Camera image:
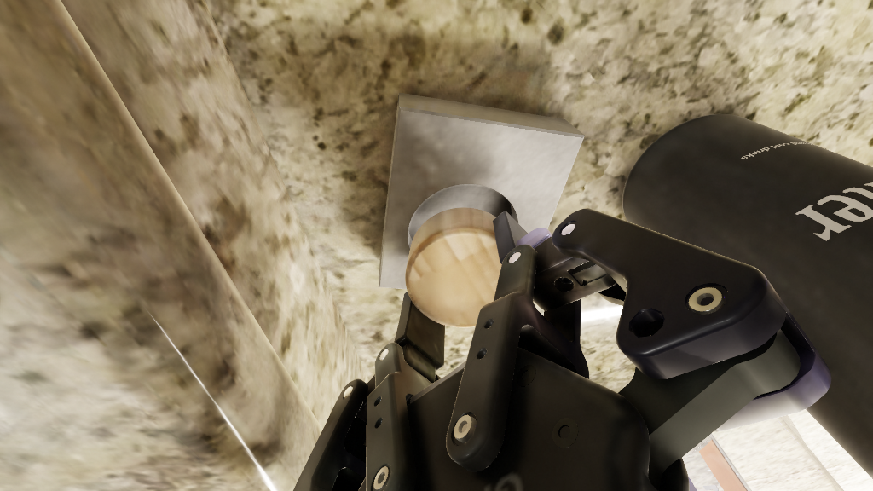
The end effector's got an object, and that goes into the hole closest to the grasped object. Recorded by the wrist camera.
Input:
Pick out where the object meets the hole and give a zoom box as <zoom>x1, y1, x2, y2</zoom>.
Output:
<zoom>380, 100, 610, 330</zoom>
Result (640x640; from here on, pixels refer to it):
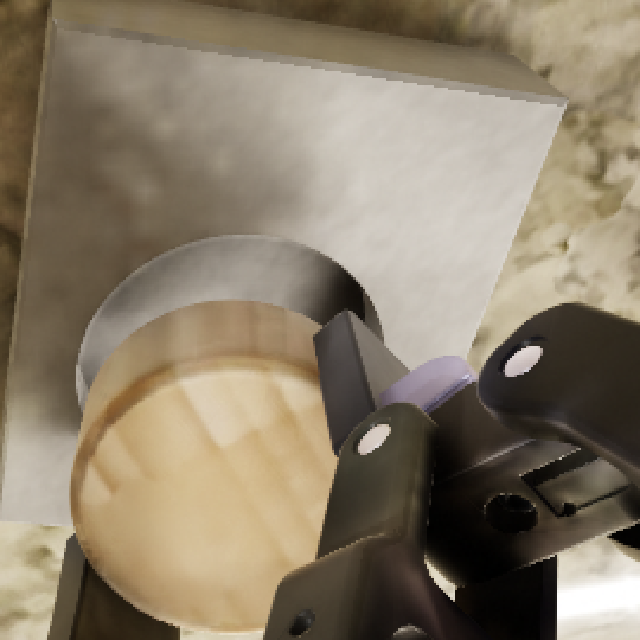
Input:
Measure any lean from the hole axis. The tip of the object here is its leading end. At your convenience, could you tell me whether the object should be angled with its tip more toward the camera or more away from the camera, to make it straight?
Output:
Toward
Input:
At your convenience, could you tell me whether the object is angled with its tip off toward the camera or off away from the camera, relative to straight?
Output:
Away
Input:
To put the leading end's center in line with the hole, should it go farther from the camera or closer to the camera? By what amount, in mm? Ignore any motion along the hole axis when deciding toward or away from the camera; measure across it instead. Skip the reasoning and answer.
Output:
closer, 4.6 mm
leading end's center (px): (229, 434)
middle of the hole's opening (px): (231, 376)
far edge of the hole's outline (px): (260, 491)
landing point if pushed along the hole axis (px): (221, 401)
